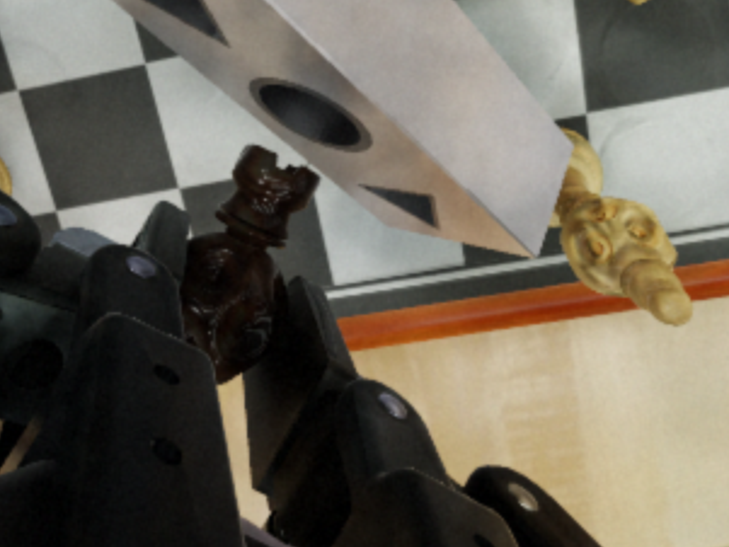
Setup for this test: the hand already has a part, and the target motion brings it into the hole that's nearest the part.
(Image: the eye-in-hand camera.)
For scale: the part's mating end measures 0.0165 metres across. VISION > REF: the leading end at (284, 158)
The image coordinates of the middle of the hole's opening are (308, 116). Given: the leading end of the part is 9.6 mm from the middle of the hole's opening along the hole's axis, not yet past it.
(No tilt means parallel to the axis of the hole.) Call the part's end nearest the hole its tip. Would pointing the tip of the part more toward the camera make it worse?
Yes

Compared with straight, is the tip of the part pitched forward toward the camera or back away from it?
The tip is pitched forward toward the camera.

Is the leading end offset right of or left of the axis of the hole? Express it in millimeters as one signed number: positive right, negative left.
-0.5

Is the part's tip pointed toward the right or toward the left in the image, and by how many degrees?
Toward the left, 3°
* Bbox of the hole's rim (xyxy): [259, 84, 360, 145]
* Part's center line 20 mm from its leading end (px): (240, 254)
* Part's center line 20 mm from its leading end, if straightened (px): (236, 251)
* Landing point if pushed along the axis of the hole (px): (305, 117)
